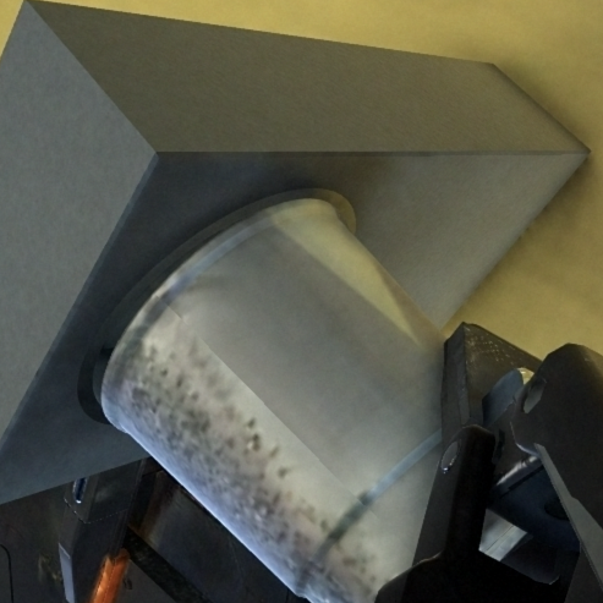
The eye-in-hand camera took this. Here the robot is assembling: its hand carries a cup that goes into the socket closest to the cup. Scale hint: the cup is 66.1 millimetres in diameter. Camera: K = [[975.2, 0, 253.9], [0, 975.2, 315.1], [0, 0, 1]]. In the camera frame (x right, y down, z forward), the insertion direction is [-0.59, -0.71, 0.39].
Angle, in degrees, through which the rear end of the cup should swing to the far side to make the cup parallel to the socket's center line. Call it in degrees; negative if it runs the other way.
0
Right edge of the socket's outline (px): (342, 219)
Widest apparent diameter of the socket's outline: 304 px
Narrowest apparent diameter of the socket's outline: 126 px
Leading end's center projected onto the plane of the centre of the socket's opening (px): (214, 301)
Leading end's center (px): (227, 318)
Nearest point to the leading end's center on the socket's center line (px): (237, 330)
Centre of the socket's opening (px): (224, 314)
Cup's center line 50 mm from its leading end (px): (391, 490)
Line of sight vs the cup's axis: 66 degrees
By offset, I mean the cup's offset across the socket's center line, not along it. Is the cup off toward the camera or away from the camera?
toward the camera
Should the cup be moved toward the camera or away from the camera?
away from the camera
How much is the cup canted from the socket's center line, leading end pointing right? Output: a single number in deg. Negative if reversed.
-4
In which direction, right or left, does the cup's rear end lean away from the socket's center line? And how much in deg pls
Right, 4 degrees
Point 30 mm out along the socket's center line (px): (306, 415)
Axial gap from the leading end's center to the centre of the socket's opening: 5.0 mm
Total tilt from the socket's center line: 4 degrees
